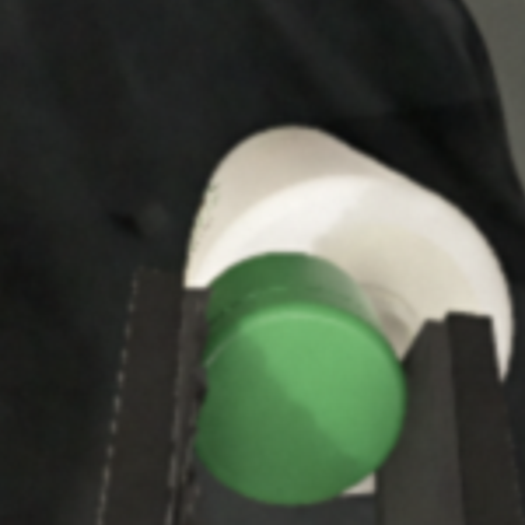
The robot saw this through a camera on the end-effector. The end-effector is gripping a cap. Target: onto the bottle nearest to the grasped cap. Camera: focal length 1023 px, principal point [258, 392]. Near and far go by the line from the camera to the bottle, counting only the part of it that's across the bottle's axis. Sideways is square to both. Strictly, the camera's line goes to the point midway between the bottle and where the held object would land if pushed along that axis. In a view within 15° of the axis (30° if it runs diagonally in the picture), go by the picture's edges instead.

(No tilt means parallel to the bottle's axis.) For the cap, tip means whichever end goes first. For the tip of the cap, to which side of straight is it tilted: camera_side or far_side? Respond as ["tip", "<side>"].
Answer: ["tip", "camera_side"]

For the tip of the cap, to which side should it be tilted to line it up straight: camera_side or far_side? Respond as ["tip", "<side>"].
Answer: ["tip", "far_side"]

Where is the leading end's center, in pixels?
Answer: [280, 344]

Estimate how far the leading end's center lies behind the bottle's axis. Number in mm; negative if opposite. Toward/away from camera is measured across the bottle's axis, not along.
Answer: -14.5

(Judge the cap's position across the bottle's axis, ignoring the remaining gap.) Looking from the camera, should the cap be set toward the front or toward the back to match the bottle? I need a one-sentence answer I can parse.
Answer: It should be set toward the back.

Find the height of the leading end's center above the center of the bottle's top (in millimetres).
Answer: 16.8

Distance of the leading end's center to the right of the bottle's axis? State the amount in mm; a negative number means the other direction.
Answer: -11.4

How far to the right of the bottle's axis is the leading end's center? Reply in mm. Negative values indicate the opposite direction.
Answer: -11.4

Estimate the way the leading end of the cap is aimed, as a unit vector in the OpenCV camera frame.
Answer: [-0.07, -0.42, 0.90]

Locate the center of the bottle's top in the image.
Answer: [363, 366]

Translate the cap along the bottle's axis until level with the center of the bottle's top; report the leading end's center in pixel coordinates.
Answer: [274, 321]
